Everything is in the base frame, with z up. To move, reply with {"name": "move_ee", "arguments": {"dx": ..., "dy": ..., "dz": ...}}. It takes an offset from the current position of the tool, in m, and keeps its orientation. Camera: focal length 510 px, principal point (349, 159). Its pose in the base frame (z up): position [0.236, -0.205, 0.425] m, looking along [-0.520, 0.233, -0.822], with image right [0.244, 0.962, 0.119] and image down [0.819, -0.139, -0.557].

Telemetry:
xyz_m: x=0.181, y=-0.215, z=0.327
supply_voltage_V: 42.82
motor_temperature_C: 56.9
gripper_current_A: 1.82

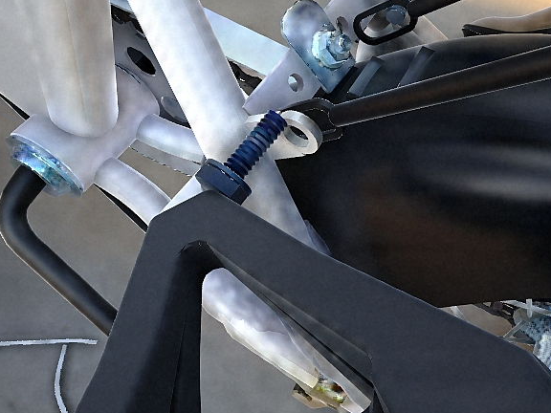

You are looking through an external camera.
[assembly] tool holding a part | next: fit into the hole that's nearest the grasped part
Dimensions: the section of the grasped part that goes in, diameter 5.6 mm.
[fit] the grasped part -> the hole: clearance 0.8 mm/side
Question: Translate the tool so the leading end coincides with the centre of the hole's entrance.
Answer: {"name": "move_ee", "arguments": {"dx": 0.000, "dy": 0.004, "dz": -0.007}}
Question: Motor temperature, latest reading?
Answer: 56.9 C
